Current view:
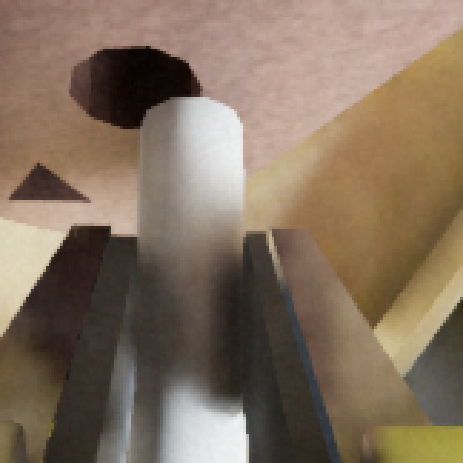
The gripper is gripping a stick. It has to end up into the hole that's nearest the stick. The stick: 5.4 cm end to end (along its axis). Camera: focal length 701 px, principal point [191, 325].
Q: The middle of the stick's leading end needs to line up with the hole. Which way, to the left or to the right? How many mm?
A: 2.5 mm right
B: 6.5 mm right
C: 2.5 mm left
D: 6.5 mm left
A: D

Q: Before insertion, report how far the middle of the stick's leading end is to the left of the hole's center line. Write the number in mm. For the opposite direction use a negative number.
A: -6.5

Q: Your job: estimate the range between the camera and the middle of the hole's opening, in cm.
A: 8.4 cm

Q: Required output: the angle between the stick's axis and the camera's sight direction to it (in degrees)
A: 57.1

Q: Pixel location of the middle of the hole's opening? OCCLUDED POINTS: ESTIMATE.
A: [135, 90]

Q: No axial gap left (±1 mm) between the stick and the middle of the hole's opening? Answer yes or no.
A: Yes

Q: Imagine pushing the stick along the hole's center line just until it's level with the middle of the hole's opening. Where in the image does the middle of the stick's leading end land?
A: [191, 122]

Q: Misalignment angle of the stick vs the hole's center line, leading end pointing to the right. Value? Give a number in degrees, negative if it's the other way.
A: 1.1

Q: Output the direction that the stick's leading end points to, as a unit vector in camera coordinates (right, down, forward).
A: [0.01, -0.96, 0.29]

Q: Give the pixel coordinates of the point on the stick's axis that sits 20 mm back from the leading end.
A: [189, 282]

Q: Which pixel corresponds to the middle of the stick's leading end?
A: [191, 127]

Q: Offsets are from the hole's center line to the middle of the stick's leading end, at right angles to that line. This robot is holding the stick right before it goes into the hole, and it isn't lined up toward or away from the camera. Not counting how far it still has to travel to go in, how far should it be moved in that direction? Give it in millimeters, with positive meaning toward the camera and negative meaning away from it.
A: +5.8 mm

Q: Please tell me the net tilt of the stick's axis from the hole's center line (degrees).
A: 1.4
